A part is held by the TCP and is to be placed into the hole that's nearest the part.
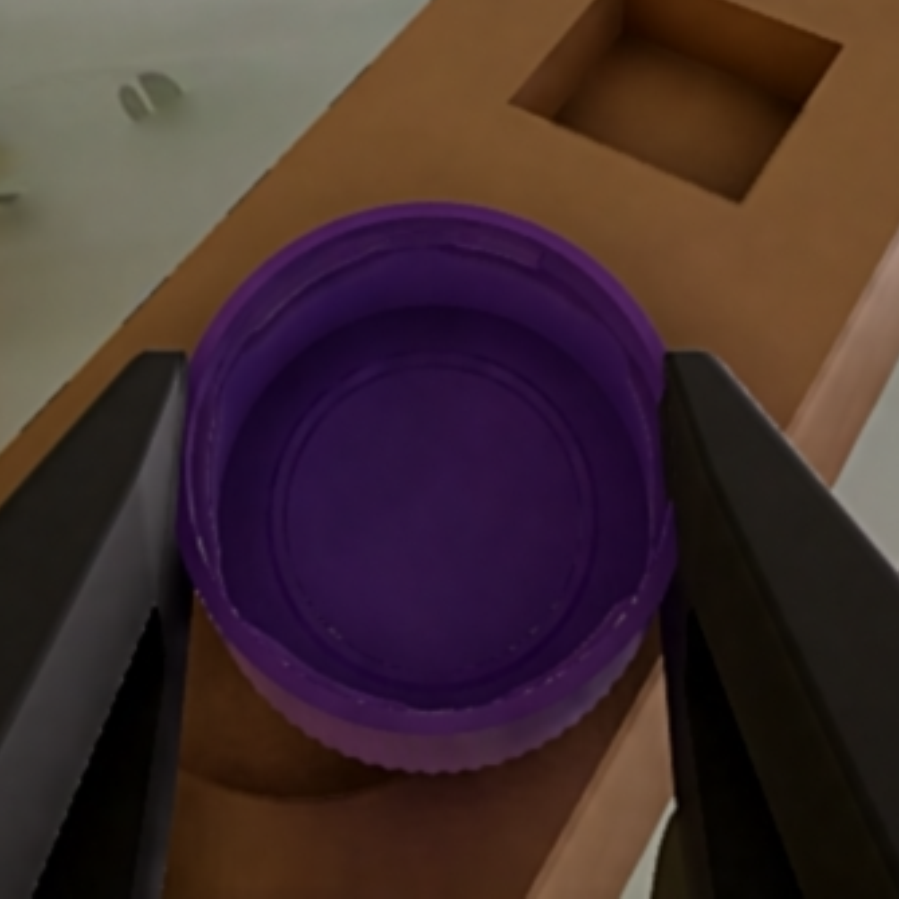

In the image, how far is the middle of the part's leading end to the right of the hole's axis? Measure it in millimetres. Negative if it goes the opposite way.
8.7

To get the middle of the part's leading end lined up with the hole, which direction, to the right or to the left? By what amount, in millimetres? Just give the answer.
left, 8.7 mm

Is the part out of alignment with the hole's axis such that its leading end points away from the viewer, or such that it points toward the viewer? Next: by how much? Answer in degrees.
away, 18°

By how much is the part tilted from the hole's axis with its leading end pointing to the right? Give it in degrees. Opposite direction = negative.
1

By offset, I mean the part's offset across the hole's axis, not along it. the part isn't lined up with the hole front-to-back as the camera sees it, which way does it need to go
back, away from the camera

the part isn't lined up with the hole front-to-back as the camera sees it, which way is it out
forward, toward the camera

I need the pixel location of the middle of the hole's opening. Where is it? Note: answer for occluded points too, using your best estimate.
x=313, y=560

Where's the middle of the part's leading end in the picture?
x=433, y=517

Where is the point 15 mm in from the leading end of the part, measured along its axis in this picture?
x=430, y=451

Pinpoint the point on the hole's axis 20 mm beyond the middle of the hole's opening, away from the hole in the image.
x=293, y=396

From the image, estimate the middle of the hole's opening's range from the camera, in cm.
13.8 cm

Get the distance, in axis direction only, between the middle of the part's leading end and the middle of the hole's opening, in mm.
11.7 mm

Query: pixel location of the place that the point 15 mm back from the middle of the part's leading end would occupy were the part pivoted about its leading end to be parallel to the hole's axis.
x=427, y=381

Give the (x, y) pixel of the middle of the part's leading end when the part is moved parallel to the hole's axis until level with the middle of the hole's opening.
x=436, y=609
